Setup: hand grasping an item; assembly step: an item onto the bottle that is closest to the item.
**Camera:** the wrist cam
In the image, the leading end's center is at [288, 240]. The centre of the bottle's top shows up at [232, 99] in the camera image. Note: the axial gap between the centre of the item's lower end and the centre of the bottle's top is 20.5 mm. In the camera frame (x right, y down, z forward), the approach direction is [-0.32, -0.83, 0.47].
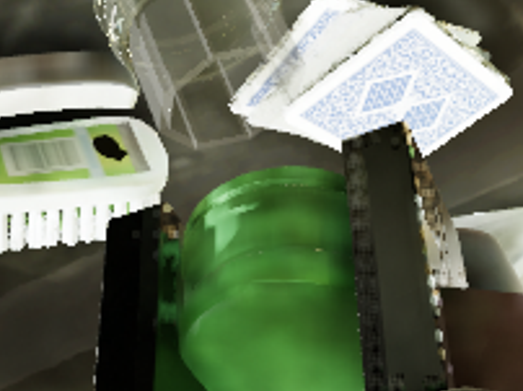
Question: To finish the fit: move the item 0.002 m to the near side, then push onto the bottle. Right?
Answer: No. Swing the item's rear end 15 degrees right and 17 degrees to the far side, pivoting on its leading end. Then make that move, and guide it straight on.
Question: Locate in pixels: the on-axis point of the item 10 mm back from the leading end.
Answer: [291, 305]
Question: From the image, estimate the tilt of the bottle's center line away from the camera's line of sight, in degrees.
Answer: 55
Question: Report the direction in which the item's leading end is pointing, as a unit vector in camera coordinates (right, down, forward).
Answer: [0.01, -0.75, 0.67]
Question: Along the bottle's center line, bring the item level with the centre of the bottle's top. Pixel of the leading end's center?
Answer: [232, 110]
